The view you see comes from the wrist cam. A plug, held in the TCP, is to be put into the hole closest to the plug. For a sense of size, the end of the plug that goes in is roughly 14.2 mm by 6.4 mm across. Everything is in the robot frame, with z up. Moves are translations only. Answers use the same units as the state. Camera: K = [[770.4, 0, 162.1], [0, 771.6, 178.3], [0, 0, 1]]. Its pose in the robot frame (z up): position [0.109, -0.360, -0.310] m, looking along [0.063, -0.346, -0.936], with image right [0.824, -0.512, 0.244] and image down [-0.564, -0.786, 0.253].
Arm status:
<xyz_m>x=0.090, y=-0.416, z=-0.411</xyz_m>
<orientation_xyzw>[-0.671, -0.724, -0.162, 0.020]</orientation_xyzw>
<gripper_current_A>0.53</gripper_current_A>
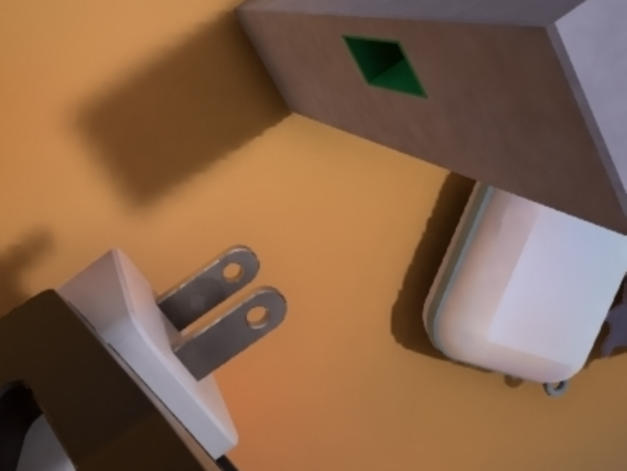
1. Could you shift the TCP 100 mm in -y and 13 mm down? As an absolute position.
x=0.090, y=-0.516, z=-0.424

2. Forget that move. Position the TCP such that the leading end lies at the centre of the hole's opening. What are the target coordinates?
x=0.124, y=-0.405, z=-0.424
